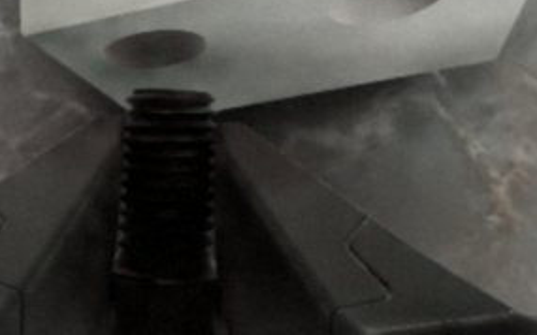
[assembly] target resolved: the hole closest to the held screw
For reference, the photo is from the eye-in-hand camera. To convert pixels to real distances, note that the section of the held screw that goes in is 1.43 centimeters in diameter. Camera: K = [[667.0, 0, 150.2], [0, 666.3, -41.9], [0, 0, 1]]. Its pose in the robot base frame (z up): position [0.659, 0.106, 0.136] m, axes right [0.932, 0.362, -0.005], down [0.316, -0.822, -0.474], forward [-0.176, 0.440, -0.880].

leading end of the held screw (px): (171,91)
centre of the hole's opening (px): (155,50)
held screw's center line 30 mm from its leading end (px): (161,307)
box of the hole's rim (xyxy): [102, 29, 207, 68]
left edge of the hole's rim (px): (102,56)
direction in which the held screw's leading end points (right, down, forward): [0.05, -0.97, 0.26]
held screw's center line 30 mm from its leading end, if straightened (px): (198,312)
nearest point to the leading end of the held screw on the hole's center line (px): (158,83)
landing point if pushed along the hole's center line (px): (167,60)
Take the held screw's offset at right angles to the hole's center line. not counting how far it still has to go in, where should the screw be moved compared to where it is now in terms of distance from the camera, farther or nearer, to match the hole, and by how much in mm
nearer, 4.9 mm
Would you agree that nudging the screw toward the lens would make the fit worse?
No
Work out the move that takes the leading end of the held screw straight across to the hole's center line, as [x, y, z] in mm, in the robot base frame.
[-1.8, -0.9, 4.8]
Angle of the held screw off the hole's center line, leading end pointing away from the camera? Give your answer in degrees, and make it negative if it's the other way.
-13.1
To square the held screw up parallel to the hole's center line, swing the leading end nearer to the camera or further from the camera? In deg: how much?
further, 13.1°
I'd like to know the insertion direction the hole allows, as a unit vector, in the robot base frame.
[-0.46, 0.89, 0.00]
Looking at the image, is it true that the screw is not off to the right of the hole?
No
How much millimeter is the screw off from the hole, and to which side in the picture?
1.7 mm to the right
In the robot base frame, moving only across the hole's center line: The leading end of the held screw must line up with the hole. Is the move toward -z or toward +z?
+z
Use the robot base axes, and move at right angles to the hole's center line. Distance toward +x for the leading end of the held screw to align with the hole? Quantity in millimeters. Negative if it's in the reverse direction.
-1.8
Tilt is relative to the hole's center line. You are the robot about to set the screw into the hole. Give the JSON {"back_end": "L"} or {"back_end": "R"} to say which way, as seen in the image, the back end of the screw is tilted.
{"back_end": "L"}
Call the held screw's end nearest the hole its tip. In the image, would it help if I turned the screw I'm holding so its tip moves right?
No
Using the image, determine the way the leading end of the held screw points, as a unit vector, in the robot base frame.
[-0.30, 0.93, 0.23]
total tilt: 16.2°
